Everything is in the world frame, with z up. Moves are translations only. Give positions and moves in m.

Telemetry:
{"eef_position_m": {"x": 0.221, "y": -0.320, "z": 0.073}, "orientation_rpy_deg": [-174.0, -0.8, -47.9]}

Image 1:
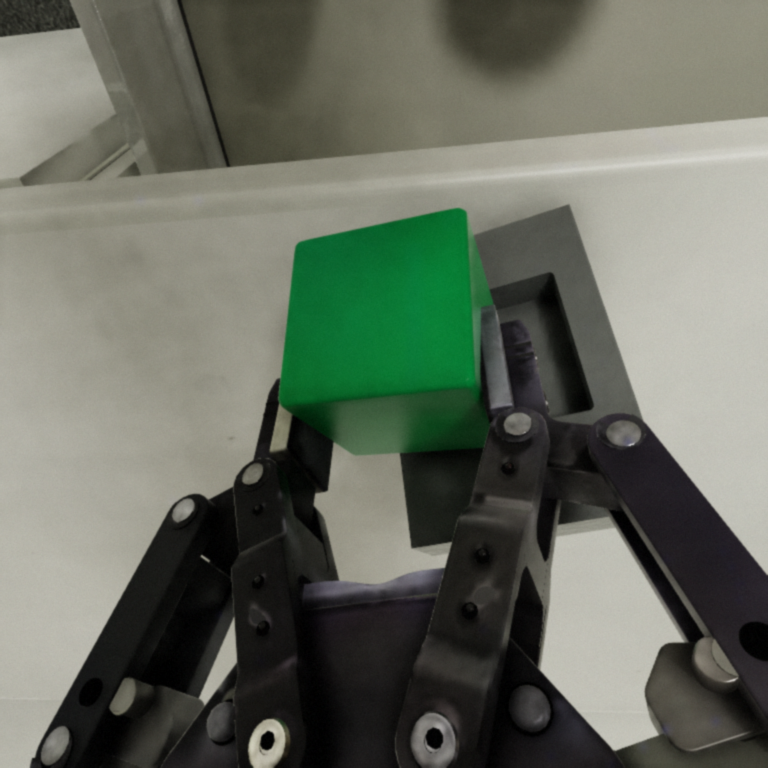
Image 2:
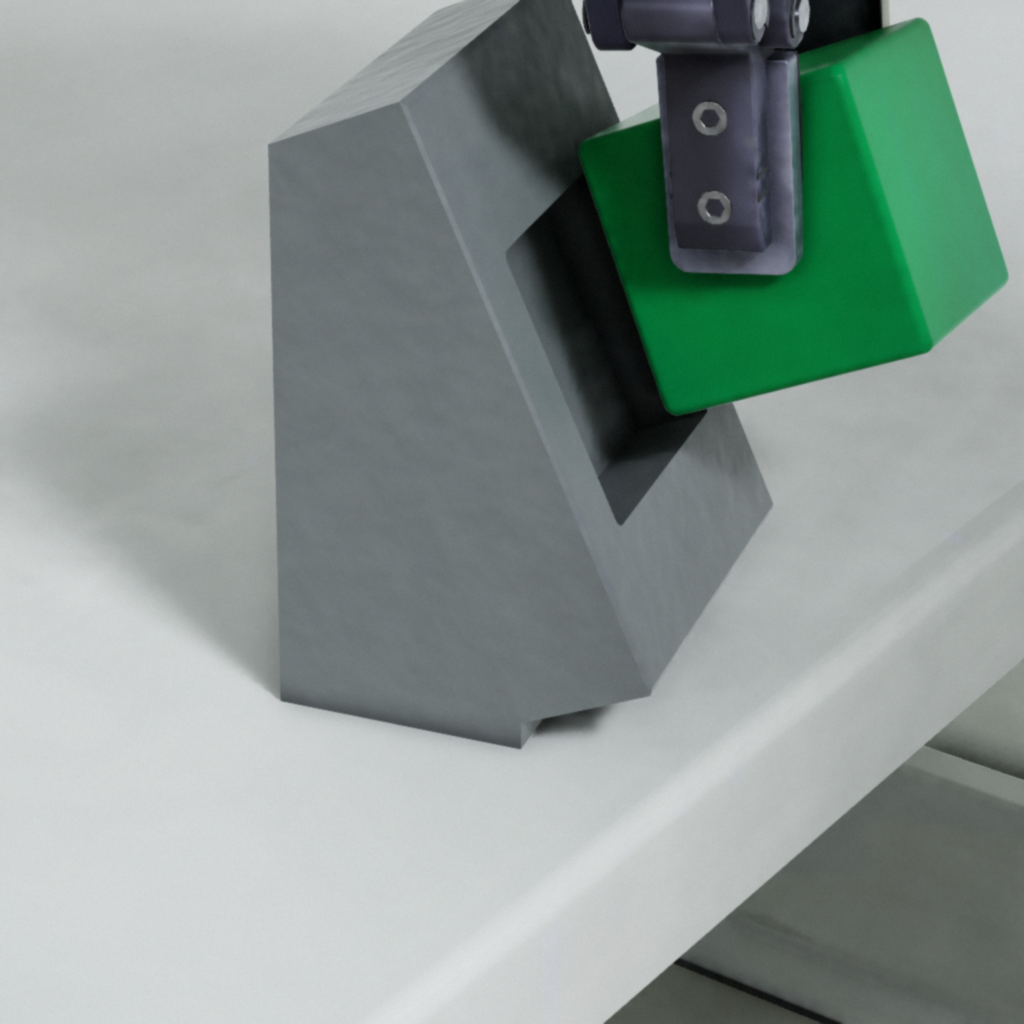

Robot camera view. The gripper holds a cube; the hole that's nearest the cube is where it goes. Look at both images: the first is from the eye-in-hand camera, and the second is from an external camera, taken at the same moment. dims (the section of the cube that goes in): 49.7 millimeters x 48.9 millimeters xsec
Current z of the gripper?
0.073
